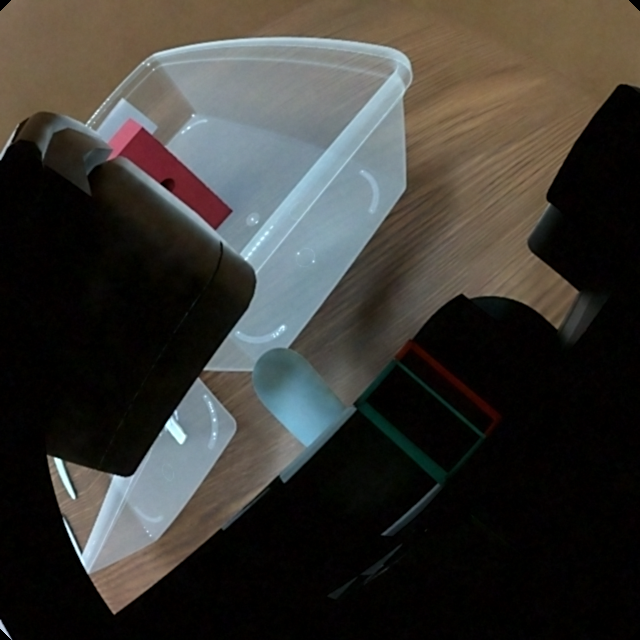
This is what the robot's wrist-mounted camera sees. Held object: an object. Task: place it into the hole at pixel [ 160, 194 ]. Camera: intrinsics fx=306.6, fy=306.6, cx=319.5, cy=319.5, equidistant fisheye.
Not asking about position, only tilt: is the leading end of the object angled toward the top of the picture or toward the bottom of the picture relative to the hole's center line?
up
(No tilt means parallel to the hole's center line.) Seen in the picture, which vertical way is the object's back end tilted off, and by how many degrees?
Down, 6°
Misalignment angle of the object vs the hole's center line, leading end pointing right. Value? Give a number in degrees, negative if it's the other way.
-1
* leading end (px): [261, 356]
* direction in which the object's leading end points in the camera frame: [-0.68, -0.68, 0.27]
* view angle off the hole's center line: 31°
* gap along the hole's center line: 141 mm
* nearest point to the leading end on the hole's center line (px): [292, 339]
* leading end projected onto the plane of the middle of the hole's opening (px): [138, 199]
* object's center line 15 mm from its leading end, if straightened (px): [287, 385]
